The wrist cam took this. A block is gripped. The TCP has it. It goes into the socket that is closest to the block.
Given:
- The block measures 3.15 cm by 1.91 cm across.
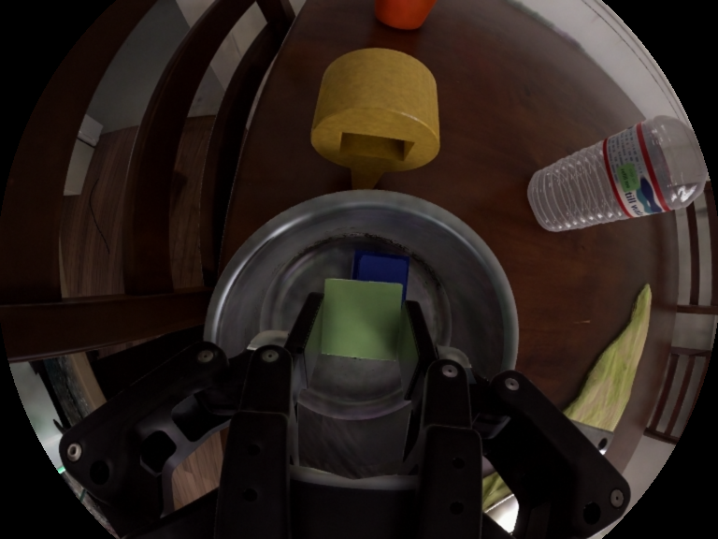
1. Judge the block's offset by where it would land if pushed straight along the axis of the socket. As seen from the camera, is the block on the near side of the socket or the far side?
far

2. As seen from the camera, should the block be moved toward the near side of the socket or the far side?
near
